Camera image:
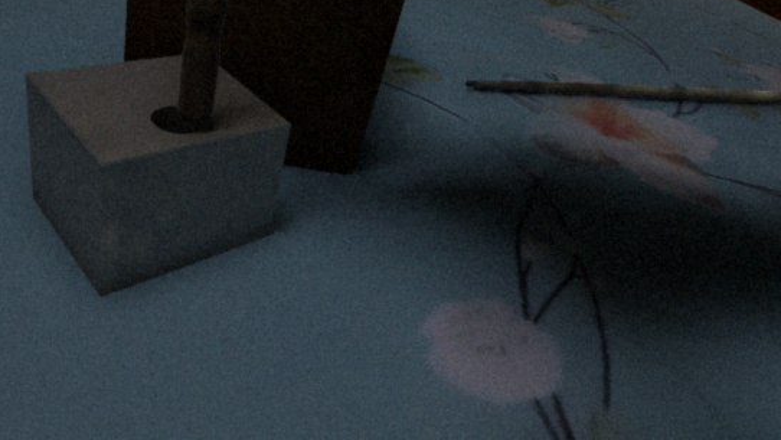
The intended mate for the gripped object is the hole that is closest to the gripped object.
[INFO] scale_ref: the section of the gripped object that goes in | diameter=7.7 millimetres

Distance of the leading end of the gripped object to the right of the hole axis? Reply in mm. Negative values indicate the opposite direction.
3.1
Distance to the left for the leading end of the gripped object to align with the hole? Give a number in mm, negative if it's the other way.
3.1
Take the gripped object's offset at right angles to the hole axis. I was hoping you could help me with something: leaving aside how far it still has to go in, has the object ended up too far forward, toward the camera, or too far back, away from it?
forward
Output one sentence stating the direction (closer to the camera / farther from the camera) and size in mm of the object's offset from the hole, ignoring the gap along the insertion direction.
The object is 1.8 mm closer to the camera.
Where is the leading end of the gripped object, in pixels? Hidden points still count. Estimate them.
(194, 115)
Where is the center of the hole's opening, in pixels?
(179, 119)
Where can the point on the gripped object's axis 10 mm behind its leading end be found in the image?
(199, 74)
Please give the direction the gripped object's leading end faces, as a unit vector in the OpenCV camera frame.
[-0.22, 0.81, 0.54]
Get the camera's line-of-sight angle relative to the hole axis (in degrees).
60
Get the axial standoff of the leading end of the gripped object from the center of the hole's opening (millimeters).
2.4
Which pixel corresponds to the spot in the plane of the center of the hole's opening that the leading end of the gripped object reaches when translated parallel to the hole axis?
(193, 125)
